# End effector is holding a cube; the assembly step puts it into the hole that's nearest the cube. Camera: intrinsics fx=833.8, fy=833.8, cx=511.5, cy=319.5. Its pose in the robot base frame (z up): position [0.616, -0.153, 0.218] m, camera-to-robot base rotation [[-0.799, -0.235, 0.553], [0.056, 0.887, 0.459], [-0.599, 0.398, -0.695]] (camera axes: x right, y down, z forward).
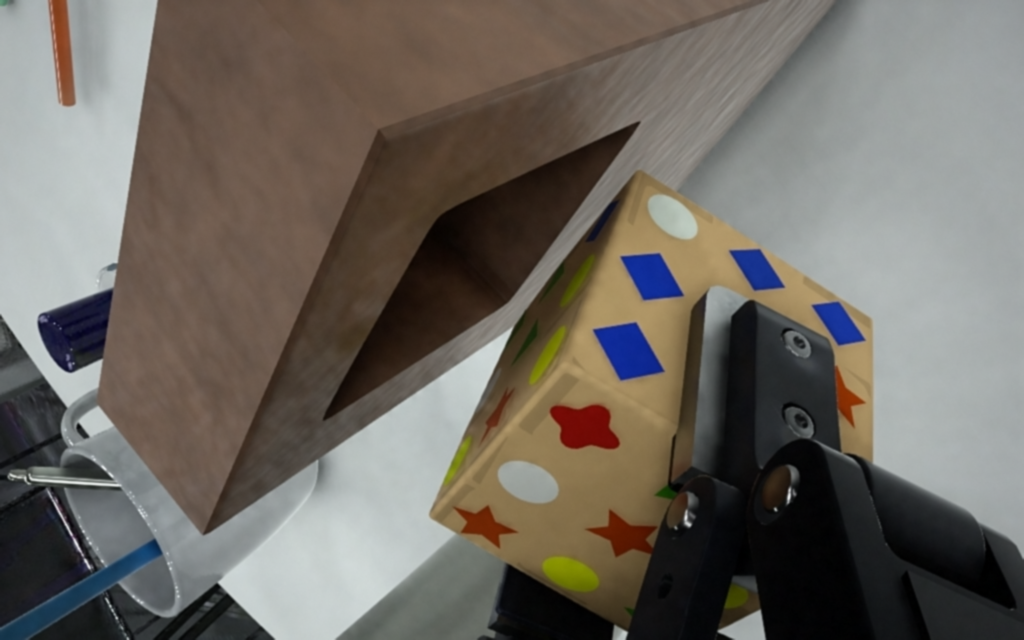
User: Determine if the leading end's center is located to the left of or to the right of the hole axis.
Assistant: left

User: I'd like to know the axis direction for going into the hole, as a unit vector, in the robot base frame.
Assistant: [0.80, -0.60, 0.00]

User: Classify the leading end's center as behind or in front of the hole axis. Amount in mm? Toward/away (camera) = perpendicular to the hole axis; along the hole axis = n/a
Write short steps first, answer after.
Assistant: Leading end at [527, 339], hole at [481, 271]
Gap along the axis ≈ 15.3 mm
Pushed straight in, it lands at [471, 279]
Its miss has a component of 0.7 px toward the viewer
Scale that way ≈ 1.27 px/mm
Offset = 0.7 / 1.27 = 0.6 mm
So: 0.6 mm in front

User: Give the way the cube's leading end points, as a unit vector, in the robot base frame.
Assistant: [0.74, -0.56, 0.38]

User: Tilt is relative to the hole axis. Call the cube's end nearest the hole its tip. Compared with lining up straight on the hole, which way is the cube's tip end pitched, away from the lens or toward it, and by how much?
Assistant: Toward the lens, 16°

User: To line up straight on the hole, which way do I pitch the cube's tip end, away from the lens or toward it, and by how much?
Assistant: Away from the lens, 16°

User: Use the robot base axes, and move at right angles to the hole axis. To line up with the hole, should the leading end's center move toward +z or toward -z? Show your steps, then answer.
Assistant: Move to the right ≈ 2.4 mm, along [-0.42, -0.57, -0.70]
Move away from the viewer ≈ 0.5 mm, along [0.42, 0.56, -0.71]
z: 2.4 × -0.7 + 0.5 × -0.71 = -2.0 mm
So: -z

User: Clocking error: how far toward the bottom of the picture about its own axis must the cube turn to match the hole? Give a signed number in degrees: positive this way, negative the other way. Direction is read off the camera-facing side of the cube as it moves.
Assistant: -1

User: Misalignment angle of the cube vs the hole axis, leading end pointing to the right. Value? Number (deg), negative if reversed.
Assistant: -15

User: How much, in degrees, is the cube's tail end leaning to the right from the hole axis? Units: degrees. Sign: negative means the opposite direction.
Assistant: 15

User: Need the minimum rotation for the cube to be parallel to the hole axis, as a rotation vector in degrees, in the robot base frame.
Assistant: [13, 18, 0]

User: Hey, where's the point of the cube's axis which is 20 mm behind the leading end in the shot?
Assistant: [619, 395]

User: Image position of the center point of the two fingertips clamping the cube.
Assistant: [652, 389]

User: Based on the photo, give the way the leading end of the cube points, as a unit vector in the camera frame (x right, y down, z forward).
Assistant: [-0.85, -0.52, -0.11]

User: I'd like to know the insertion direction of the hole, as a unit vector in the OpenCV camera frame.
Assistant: [-0.67, -0.72, 0.17]

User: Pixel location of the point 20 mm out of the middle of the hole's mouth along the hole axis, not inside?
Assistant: [555, 349]

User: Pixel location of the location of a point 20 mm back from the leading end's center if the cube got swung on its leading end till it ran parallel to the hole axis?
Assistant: [604, 421]

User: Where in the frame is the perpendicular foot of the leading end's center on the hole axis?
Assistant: [537, 330]
